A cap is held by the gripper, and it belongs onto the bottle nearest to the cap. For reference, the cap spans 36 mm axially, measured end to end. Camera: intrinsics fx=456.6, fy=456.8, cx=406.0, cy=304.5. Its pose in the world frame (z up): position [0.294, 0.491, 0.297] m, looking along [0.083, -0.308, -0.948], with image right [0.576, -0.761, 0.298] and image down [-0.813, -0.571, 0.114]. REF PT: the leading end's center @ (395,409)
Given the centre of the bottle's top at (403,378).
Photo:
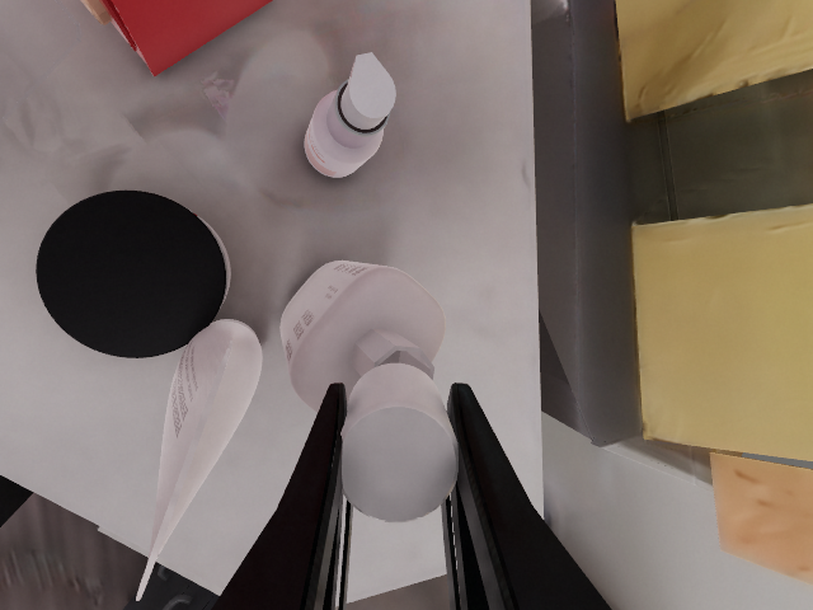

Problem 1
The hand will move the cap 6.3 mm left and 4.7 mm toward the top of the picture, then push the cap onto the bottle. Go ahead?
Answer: No. That move goes the wrong way. Swing the cap's back end 15° right and 3° toward the bottom of the picture, pivoting on its leading end. Move the cap 6.3 mm right and 4.7 mm toward the top of the picture. Then slide it straight on.

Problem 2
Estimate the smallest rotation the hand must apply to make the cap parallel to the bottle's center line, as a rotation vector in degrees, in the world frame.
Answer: [14, 7, 0]

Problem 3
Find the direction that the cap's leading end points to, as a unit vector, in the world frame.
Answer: [0.12, -0.24, -0.96]

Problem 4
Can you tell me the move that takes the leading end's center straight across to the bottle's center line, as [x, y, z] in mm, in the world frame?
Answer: [7.6, -2.2, 0.0]

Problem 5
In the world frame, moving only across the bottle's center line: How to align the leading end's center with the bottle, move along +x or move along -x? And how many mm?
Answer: 7.6 mm +x
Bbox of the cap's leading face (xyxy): [347, 363, 442, 455]
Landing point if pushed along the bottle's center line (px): (383,395)
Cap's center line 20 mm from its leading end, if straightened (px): (419,438)
